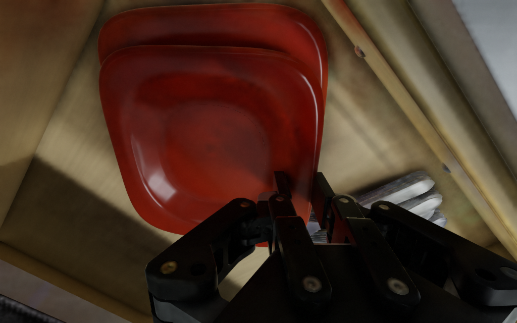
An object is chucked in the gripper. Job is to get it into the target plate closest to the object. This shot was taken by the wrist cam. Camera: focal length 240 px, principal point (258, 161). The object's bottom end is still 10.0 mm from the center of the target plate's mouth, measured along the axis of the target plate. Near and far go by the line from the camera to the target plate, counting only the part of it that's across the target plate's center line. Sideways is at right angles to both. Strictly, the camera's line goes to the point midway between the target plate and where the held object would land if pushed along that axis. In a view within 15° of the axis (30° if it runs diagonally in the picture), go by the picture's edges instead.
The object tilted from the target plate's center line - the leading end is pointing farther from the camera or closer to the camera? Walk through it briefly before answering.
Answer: If it were straight, the object would be seen about 37° from end-on
It's seen about 34° from end-on
Its tail end leans 37 - 34 = 3° closer to the camera, so its leading end points farther from the camera
Answer: farther
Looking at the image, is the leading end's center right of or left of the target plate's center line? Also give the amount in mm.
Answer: 9.0 mm right
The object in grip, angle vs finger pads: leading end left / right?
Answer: right
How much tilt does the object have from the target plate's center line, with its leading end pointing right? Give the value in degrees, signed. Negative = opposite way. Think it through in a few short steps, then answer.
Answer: Leading end at (214, 155)
10 mm back along its center line: (210, 161)
If it were straight, that would be at (211, 163)
The difference has a component of 1.5 px left
At about 1.4 px/mm, that's 1.5 / 1.4 = 1.1 mm
Its tail end leans asin(1.1 / 10) = 6° that way, so its leading end points right
Answer: 6
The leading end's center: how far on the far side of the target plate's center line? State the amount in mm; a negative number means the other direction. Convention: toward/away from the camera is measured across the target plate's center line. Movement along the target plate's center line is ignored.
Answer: 13.8
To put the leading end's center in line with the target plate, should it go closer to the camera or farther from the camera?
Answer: closer
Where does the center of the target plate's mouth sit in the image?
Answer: (215, 130)
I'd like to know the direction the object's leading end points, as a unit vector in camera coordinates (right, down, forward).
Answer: [0.19, -0.46, 0.87]
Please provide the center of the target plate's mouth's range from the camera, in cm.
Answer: 18.6 cm
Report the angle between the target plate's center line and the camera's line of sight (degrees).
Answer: 32
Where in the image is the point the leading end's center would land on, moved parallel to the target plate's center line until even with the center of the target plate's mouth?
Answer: (218, 149)
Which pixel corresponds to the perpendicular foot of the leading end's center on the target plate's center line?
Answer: (211, 136)
